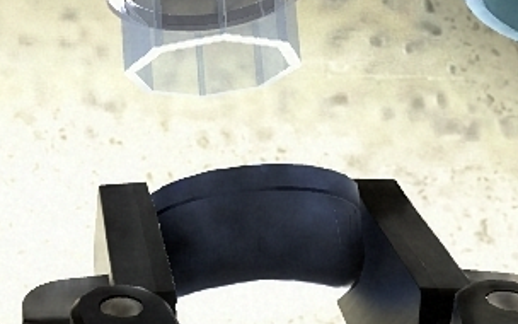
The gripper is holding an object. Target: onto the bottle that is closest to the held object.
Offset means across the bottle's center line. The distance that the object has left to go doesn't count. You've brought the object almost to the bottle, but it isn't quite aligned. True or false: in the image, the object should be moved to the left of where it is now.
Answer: True
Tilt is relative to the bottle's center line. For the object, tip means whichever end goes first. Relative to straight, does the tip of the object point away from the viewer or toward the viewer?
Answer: away
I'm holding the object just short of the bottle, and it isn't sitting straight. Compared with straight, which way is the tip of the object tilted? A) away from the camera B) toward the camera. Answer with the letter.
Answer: A
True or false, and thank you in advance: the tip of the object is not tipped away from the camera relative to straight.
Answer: False
